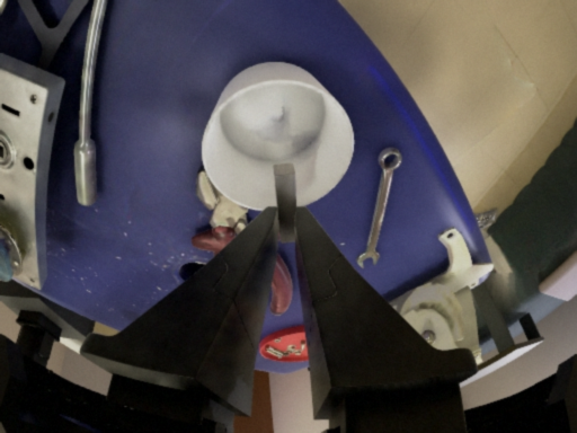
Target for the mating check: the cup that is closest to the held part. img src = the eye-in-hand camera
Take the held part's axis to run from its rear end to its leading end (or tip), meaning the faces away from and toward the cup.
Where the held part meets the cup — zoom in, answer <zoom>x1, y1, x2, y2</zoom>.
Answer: <zoom>130, 0, 420, 290</zoom>
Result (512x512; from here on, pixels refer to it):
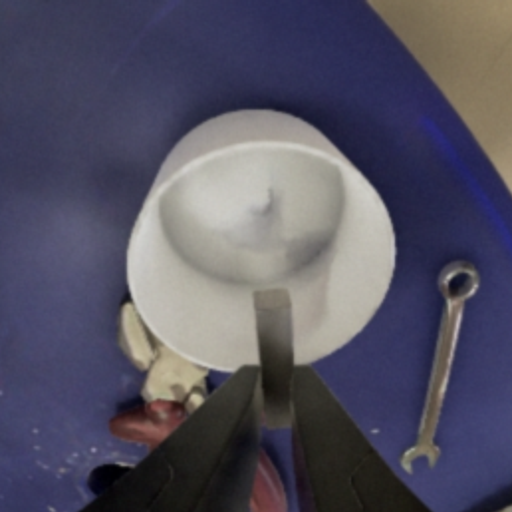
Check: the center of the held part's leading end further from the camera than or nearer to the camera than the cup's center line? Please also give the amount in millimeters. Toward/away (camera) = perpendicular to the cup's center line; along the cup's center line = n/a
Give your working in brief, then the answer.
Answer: Leading end at [274, 353], cup at [263, 273]
Gap along the axis ≈ 24.1 mm
Pushed straight in, it lands at [265, 292]
Its miss has a component of 18.3 px further from the camera
Scale that way ≈ 3.39 px/mm
Offset = 18.3 / 3.39 = 5.4 mm
Answer: further, 5.4 mm
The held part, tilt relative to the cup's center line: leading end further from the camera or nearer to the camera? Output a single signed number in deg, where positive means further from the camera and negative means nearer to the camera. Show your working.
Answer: Leading end at [274, 353]
10 mm back along its center line: [279, 385]
If it were straight, that would be at [278, 385]
The difference has a component of 0.6 px nearer to the camera
At about 3.61 px/mm, that's 0.6 / 3.61 = 0.2 mm
Its rear end leans asin(0.2 / 10) = 1° that way, so its leading end points further from the camera
Answer: 1
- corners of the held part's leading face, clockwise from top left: [252, 289], [287, 286], [292, 405], [263, 409]
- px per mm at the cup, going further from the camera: 3.5
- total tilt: 1°
